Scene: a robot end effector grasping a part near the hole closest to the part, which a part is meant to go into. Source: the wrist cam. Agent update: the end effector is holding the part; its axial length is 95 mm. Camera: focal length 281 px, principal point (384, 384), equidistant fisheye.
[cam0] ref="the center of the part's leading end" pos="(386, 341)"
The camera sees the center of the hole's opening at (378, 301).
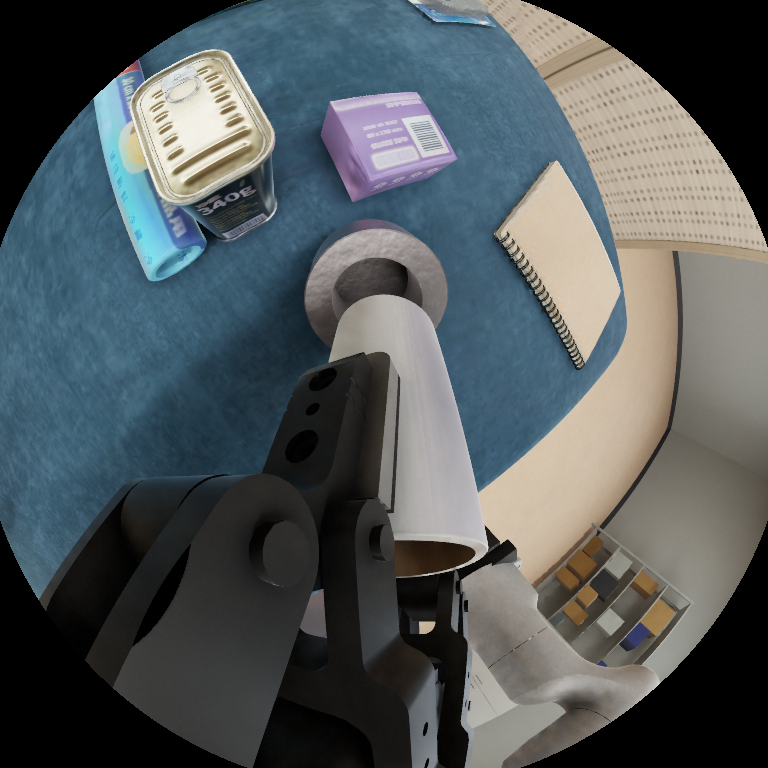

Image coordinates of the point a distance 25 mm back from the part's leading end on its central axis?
(387, 375)
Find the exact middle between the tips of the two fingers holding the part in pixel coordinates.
(392, 443)
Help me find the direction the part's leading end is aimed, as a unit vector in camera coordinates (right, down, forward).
[-0.01, -0.66, 0.75]
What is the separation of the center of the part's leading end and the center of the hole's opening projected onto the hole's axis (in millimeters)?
29.7
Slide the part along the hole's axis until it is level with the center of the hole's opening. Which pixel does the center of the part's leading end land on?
(378, 313)
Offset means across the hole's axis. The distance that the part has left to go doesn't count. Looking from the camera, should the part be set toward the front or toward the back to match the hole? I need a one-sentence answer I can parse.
It should be set toward the front.
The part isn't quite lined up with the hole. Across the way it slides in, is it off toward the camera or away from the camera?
away
